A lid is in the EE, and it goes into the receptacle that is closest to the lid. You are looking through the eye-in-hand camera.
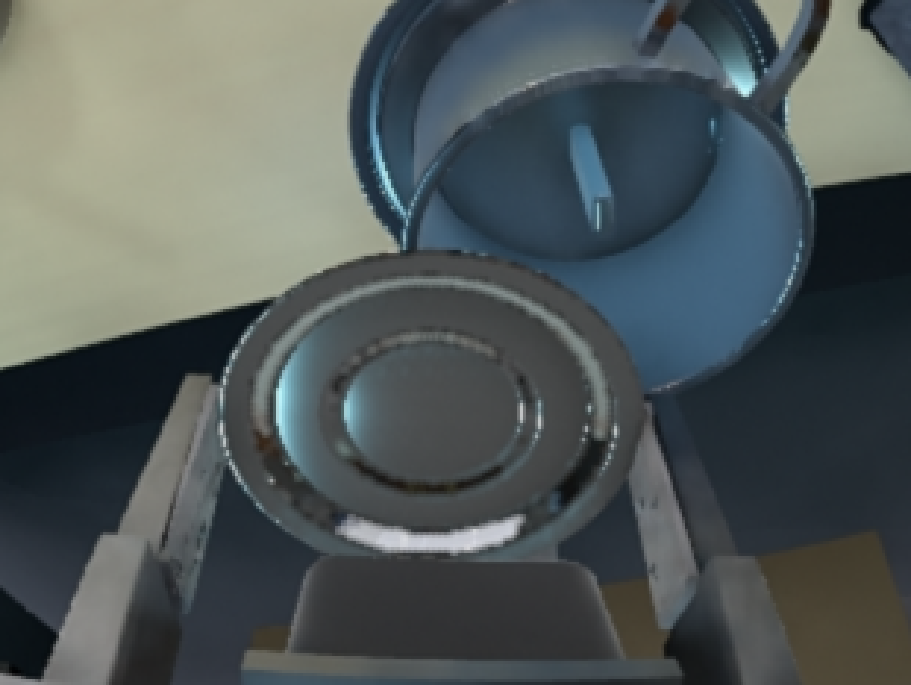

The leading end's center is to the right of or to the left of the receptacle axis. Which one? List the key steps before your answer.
Leading end at (431, 413), receptacle at (614, 264)
Gap along the axis ≈ 7.2 mm
Pushed straight in, it lands at (431, 385)
Its miss has a component of 196.7 px to the left
Scale that way ≈ 5.76 px/mm
Offset = 196.7 / 5.76 = 34.1 mm
Answer: left

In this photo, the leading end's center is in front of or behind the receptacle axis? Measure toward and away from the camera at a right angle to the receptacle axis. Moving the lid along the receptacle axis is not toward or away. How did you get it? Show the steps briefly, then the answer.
Leading end at (431, 413), receptacle at (614, 264)
Gap along the axis ≈ 7.2 mm
Pushed straight in, it lands at (431, 385)
Its miss has a component of 99.8 px away from the viewer
Scale that way ≈ 4.31 px/mm
Offset = 99.8 / 4.31 = 23.2 mm
Answer: behind

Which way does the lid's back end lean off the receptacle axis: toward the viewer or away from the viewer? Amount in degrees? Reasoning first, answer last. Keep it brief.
If it were straight, the lid would be seen about 48° from end-on
It's seen about 40° from end-on
Its back end leans 48 - 40 = 8° toward the viewer, so its leading end points away from the viewer
Answer: toward, 8 degrees
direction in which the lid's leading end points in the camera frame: [0.01, -0.61, 0.79]
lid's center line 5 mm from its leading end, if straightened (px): (430, 435)
